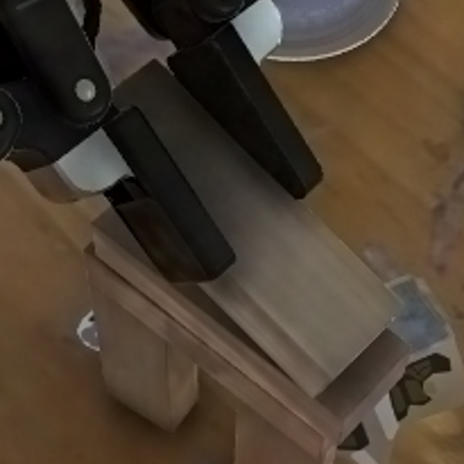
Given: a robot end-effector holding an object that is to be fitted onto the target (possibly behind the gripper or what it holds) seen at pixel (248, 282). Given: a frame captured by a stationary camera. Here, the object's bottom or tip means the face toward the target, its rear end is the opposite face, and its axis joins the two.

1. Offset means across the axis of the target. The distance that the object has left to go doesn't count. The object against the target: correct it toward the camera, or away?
toward the camera

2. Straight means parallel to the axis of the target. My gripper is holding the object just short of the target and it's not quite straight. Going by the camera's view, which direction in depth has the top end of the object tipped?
Toward the camera

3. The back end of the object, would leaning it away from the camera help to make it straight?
Yes

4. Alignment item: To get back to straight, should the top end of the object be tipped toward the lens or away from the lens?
The top end should be tipped 7° away from the lens.

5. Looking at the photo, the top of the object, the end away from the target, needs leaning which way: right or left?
left

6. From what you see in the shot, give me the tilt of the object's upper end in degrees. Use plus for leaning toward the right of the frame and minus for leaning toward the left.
11°

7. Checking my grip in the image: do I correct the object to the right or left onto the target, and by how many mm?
Right, 5.3 mm
